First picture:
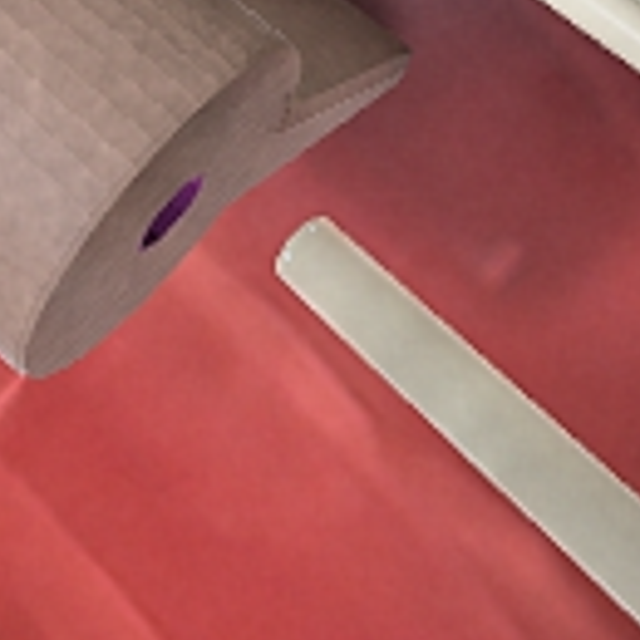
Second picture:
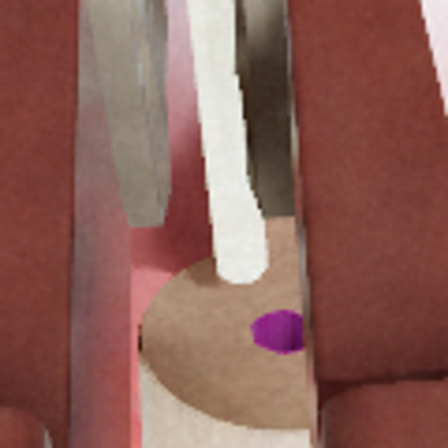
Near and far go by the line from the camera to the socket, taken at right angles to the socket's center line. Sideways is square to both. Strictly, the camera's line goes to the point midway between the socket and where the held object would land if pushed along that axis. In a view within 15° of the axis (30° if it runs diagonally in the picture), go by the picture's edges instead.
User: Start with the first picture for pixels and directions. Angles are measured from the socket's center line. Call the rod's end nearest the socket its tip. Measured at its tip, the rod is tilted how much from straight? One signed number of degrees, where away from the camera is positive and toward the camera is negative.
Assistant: +15°
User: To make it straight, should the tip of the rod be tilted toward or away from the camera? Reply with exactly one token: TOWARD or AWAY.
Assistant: TOWARD
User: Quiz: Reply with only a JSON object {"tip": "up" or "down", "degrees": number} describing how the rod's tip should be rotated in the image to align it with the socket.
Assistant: {"tip": "down", "degrees": 3}
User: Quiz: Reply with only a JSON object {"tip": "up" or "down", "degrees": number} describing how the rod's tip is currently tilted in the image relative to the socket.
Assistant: {"tip": "up", "degrees": 3}
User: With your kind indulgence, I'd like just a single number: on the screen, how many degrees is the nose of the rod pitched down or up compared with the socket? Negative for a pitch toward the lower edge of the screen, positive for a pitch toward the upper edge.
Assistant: +3°
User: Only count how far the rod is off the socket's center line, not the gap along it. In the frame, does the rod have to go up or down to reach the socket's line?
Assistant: It has to go down in the frame.
